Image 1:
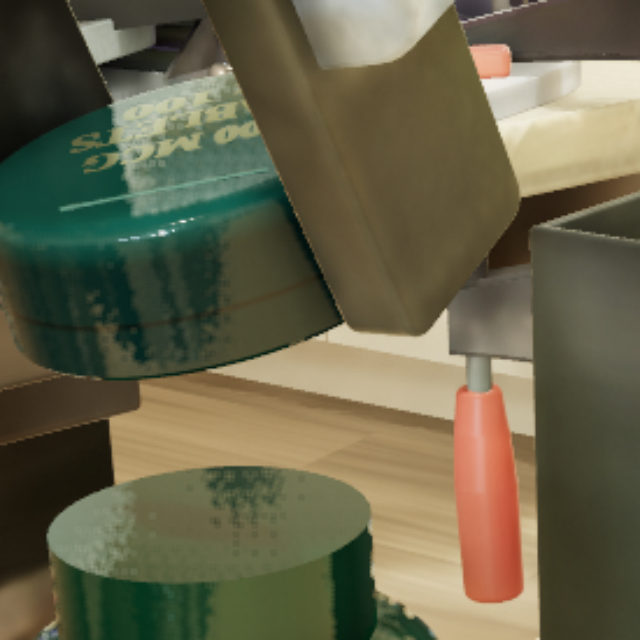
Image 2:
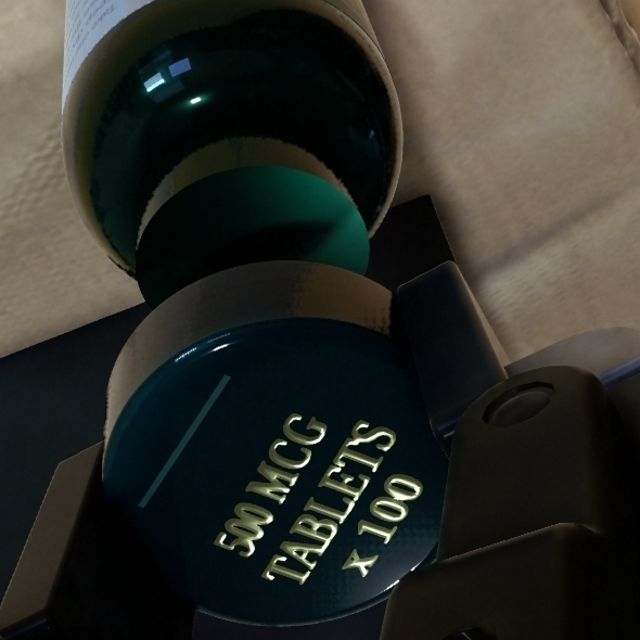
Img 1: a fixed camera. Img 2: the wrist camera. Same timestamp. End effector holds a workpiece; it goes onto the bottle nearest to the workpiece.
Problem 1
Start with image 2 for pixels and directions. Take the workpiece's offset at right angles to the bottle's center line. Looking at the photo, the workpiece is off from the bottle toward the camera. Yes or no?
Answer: No

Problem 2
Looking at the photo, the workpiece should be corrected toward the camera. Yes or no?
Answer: Yes

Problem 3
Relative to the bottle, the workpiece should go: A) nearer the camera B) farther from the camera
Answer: A

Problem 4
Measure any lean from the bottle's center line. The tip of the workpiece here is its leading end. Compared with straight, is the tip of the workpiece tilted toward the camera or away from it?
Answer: The tip is tilted 13° away from the camera.

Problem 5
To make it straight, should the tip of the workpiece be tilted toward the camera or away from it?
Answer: The tip should be tilted 13° toward the camera.
